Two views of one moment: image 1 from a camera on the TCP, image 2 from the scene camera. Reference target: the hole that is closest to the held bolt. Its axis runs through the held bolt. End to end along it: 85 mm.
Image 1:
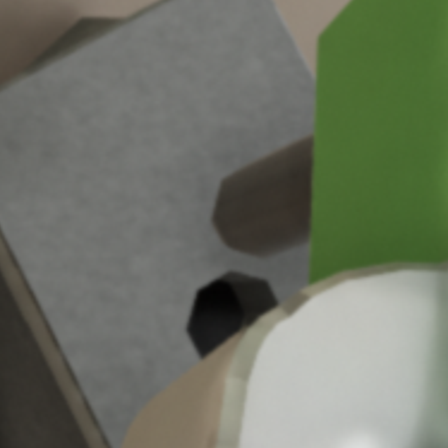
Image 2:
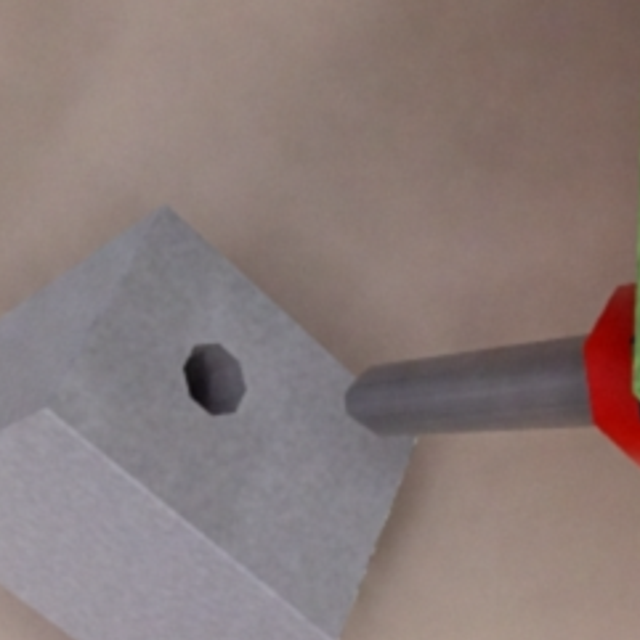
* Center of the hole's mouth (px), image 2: (215, 379)
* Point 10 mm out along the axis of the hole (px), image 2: (266, 356)
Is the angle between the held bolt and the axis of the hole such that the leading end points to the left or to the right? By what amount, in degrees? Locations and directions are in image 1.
Left, 14 degrees
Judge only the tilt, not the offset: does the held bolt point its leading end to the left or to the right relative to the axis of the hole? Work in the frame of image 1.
Left
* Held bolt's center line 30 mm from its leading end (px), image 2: (555, 382)
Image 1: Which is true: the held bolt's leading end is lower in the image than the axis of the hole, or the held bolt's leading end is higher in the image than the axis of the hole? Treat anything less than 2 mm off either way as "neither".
Higher
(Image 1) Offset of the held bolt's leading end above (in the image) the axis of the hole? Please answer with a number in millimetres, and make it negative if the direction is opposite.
9.3
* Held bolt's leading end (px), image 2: (361, 401)
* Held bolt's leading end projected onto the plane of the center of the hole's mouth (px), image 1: (210, 225)
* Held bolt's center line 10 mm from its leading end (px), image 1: (279, 200)
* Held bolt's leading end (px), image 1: (236, 218)
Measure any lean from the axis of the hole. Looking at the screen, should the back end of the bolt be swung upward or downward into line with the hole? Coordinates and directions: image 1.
downward
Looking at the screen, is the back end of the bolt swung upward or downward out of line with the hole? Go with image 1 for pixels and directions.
upward
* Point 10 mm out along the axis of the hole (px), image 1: (250, 323)
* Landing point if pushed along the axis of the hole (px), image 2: (261, 437)
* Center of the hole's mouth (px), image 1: (235, 322)
